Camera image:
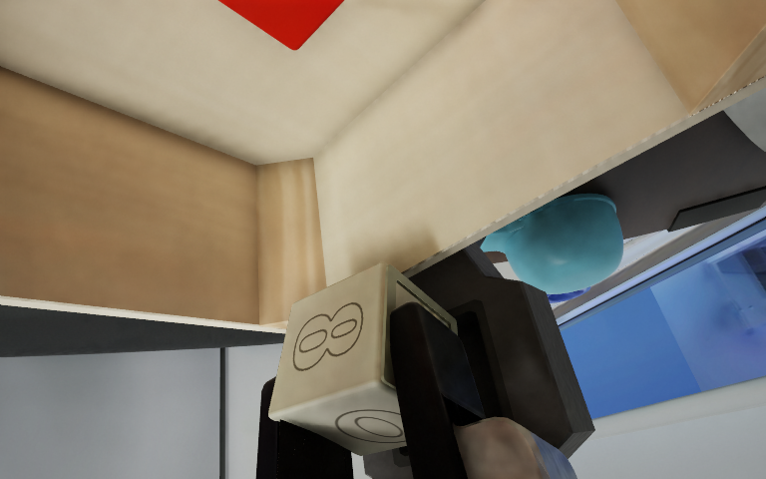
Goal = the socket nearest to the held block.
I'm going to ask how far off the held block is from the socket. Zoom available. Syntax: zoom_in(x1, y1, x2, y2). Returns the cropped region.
zoom_in(290, 139, 630, 479)
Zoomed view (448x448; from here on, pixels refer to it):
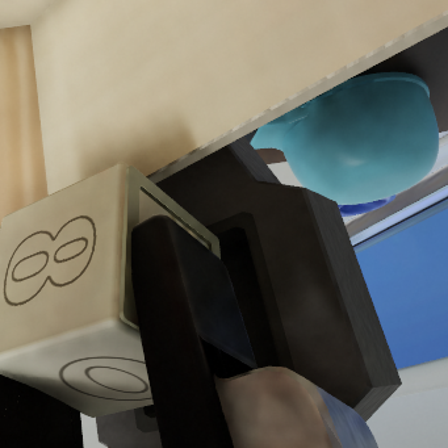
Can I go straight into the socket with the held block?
Not yet. Swing the held block's back end 19° toward the bottom of the picture, pivoting on its leading end. Shift the held block 2 mm to the far side. Then push it straight in.
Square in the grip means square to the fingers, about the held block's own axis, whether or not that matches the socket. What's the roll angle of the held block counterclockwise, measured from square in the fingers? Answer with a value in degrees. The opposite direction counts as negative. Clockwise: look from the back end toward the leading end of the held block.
-10
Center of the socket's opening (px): (193, 322)
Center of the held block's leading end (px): (156, 326)
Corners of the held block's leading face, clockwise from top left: (98, 280), (221, 236), (236, 388), (88, 420)
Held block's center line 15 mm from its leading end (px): (107, 294)
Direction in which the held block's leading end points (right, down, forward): [0.60, 0.56, 0.57]
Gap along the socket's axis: 15 mm
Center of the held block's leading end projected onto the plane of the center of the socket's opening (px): (201, 328)
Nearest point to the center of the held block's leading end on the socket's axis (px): (148, 320)
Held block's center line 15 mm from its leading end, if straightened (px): (103, 324)
